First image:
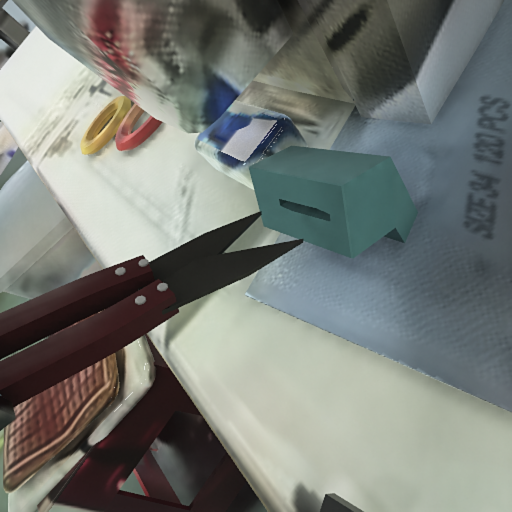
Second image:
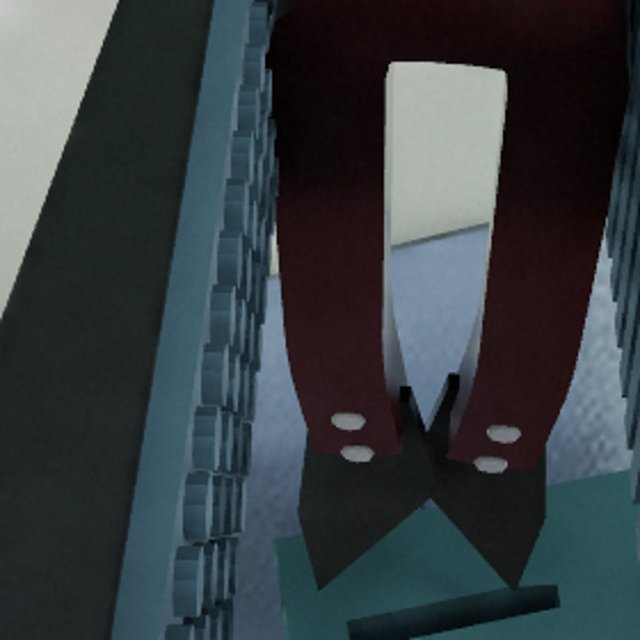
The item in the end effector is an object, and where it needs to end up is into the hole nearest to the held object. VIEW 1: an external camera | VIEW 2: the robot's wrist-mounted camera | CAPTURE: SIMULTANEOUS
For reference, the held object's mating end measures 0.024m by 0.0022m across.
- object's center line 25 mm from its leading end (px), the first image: x=217, y=257

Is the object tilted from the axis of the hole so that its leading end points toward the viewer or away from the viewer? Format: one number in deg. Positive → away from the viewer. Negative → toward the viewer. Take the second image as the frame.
3

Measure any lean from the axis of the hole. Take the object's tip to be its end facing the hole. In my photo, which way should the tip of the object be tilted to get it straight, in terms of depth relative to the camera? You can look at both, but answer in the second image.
Toward the camera
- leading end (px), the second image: x=417, y=585
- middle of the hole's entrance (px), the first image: x=303, y=209
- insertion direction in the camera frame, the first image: [0.76, -0.48, 0.44]

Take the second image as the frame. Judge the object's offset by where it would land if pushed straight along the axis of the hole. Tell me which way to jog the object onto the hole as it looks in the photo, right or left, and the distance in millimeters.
Right, 4 millimeters
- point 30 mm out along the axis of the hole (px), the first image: x=236, y=249

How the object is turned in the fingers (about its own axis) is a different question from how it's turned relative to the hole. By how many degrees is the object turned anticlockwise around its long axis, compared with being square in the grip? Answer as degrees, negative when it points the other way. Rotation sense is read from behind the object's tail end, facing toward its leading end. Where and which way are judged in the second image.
1
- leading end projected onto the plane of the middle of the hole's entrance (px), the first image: x=310, y=208

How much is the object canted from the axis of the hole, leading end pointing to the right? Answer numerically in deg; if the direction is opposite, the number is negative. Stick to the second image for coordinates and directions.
-4
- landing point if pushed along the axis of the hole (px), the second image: x=423, y=631

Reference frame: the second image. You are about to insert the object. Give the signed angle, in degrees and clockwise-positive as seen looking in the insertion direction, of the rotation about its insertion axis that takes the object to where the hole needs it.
-10°

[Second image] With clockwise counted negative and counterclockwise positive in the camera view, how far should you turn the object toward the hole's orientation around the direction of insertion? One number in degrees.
+10°
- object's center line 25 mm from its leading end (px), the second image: x=422, y=497
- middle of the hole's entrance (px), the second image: x=453, y=614

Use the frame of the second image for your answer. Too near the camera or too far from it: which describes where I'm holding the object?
Too near the camera.
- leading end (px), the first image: x=281, y=225
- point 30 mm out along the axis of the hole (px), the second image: x=444, y=505
